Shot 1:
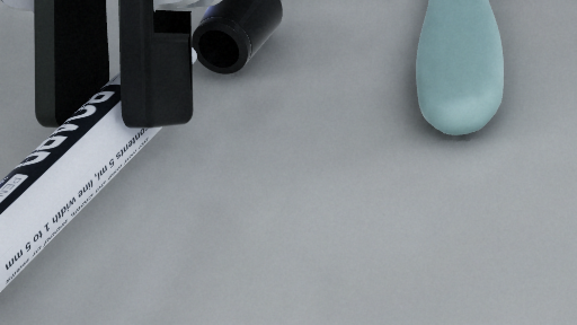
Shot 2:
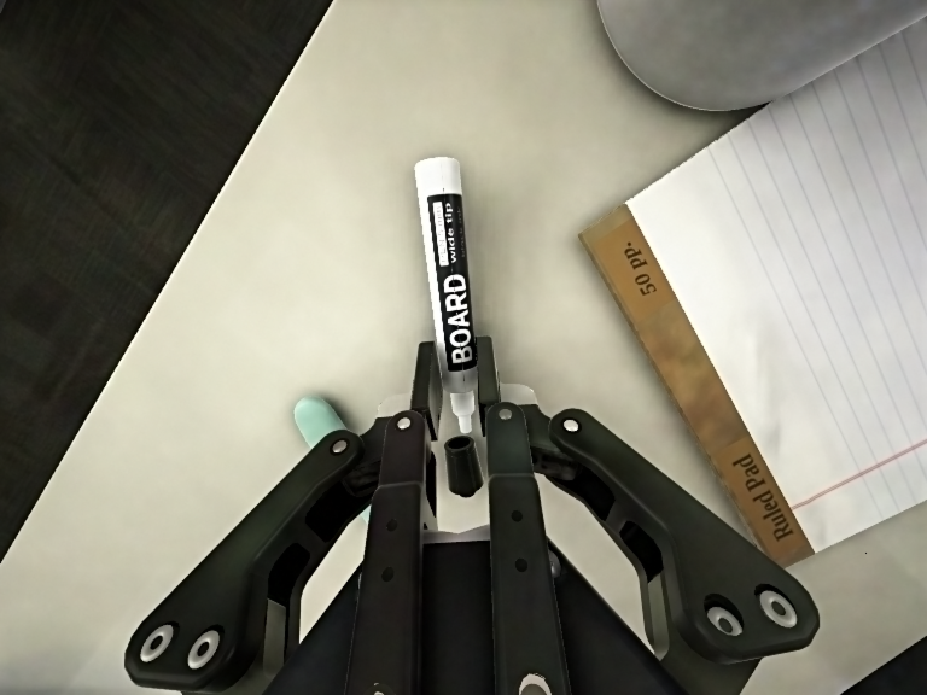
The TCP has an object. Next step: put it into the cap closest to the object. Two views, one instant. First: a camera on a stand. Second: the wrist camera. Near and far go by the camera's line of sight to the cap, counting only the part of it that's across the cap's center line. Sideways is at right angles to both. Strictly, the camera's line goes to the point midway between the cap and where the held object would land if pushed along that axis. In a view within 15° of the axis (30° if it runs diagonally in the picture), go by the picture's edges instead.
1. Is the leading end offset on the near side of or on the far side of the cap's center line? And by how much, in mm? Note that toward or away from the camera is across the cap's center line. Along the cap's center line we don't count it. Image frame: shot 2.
Near side, 4 mm
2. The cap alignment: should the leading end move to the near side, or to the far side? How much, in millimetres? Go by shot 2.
Far side, 4 mm
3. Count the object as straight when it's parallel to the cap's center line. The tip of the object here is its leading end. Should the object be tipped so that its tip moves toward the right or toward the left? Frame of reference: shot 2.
Its tip should move toward the right.
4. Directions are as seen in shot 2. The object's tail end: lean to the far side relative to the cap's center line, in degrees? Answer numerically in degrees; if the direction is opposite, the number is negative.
-5
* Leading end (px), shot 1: [189, 52]
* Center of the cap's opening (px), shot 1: [218, 48]
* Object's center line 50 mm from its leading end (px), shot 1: [92, 146]
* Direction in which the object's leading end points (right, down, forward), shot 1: [0.40, -0.48, 0.78]
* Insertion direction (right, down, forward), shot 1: [0.33, -0.55, 0.77]
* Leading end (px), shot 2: [466, 432]
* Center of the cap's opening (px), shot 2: [459, 443]
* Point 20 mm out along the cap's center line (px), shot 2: [452, 405]
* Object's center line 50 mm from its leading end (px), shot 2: [455, 331]
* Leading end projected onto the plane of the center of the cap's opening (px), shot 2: [468, 444]
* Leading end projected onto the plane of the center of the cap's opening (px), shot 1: [199, 39]
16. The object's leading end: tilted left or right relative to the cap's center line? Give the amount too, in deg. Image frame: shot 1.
Right, 6 degrees
